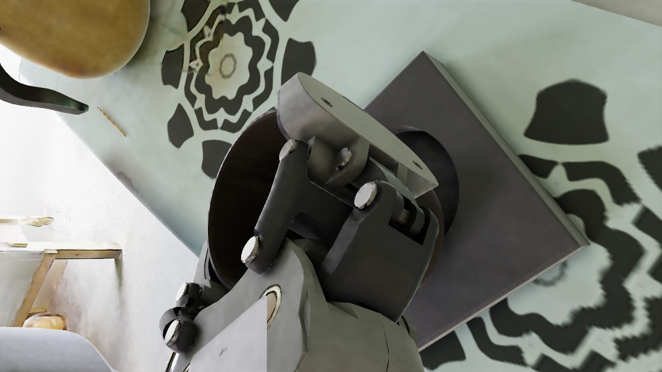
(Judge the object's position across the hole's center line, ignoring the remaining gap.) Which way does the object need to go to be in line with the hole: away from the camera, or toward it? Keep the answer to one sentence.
It needs to go away from the camera.
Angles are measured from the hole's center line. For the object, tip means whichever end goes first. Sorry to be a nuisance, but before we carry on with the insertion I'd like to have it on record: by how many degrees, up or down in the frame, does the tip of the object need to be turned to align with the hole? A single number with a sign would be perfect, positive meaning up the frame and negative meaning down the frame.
+10.6°
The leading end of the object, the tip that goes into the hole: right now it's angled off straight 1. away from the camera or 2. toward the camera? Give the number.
2
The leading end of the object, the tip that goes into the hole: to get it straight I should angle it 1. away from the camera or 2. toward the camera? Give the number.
1
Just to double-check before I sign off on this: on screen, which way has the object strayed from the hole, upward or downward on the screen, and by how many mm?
Downward, 21.3 mm
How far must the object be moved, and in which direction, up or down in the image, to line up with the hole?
21.3 mm up
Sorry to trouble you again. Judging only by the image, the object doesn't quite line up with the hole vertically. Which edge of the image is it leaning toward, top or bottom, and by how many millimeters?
Bottom, 21.3 mm
